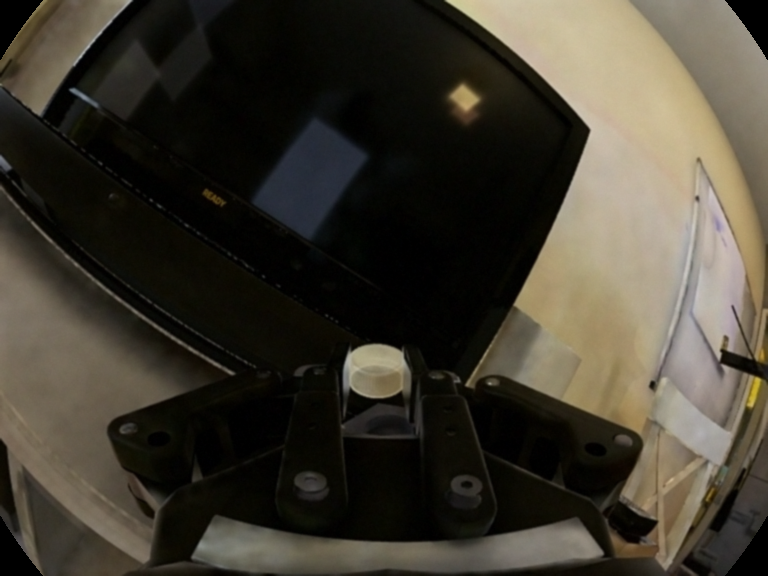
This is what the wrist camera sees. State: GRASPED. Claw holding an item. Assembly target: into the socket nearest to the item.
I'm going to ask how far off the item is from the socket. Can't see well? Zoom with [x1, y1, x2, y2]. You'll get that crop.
[290, 330, 440, 480]
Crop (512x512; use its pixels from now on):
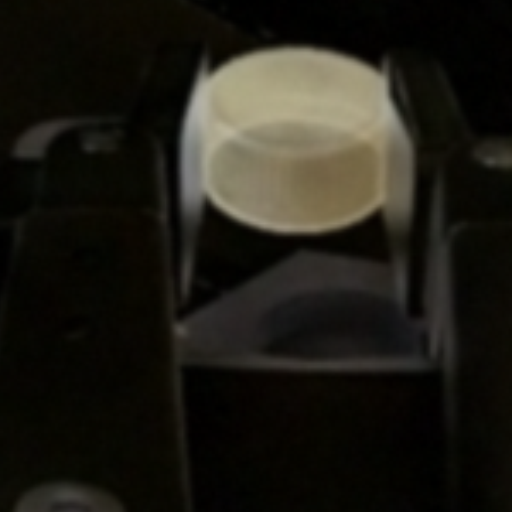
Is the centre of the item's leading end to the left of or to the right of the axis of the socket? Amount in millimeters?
Left, 3.7 mm
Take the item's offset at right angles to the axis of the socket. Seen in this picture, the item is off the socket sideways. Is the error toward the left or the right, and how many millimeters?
Toward the left, 3.7 mm
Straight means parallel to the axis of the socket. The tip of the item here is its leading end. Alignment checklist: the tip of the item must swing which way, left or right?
right
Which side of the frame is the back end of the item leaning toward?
Right
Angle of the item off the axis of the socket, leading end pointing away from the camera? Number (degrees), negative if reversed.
1
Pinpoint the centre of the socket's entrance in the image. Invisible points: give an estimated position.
(334, 347)
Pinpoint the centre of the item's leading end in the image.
(296, 171)
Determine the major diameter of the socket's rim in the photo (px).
183 px
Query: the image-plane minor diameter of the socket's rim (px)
126 px
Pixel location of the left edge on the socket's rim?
(242, 353)
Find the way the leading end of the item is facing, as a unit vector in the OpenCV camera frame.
[-0.04, 0.94, 0.34]
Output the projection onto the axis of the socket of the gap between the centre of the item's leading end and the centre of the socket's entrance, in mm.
34.9 mm
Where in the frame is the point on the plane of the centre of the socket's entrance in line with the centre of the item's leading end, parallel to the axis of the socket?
(310, 345)
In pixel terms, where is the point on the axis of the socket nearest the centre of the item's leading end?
(323, 173)
